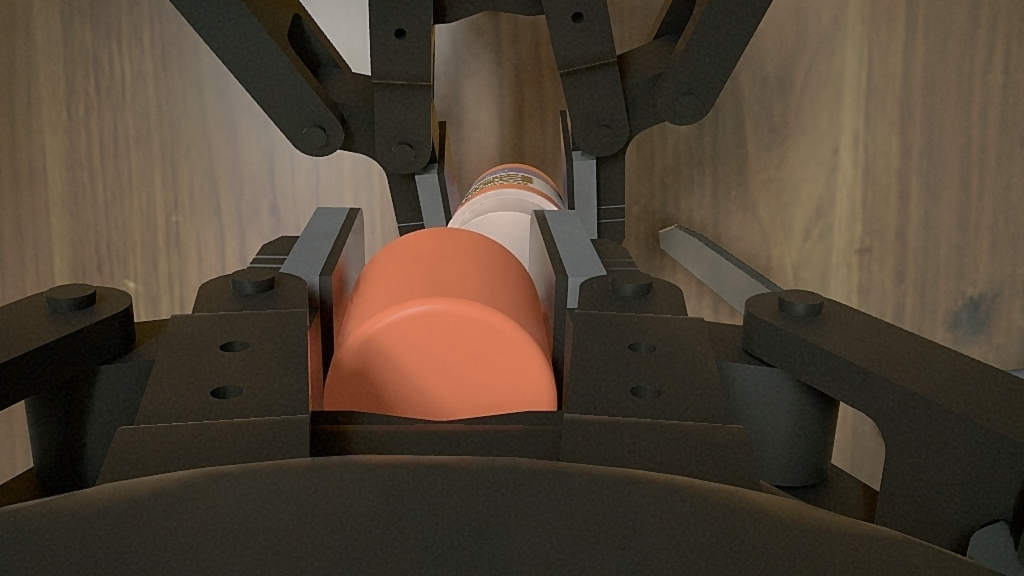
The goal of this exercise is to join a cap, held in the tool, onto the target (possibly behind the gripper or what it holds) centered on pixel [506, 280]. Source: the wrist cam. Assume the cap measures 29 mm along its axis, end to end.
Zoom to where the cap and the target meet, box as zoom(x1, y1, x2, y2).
zoom(250, 136, 690, 576)
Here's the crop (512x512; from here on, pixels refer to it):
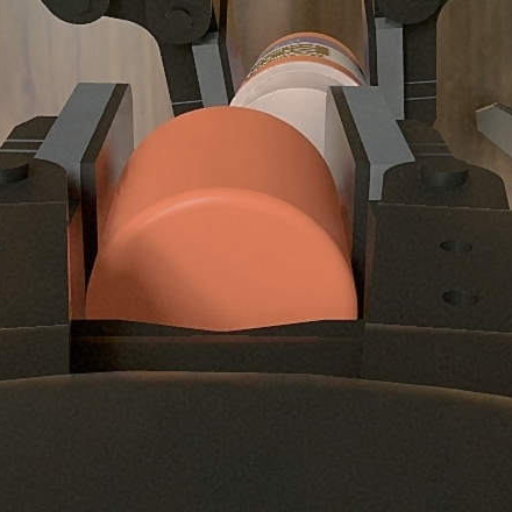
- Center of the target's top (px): (298, 167)
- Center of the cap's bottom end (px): (227, 213)
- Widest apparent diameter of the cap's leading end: 224 px
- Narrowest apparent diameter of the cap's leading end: 208 px
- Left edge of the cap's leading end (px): (114, 215)
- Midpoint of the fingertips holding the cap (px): (229, 170)
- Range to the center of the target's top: 17.0 cm
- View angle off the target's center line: 10°
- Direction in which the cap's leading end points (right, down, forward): [-0.05, -0.33, 0.94]
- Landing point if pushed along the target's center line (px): (245, 165)
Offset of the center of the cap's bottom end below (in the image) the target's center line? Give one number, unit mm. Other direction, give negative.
0
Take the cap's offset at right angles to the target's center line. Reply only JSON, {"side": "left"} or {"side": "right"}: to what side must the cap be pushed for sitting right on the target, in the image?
{"side": "right"}
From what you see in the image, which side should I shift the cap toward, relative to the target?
The right
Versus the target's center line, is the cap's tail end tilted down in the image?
Yes
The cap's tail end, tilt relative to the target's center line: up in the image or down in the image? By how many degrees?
Down, 9°
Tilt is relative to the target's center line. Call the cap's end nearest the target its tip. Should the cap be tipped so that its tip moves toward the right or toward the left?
Its tip should move toward the right.
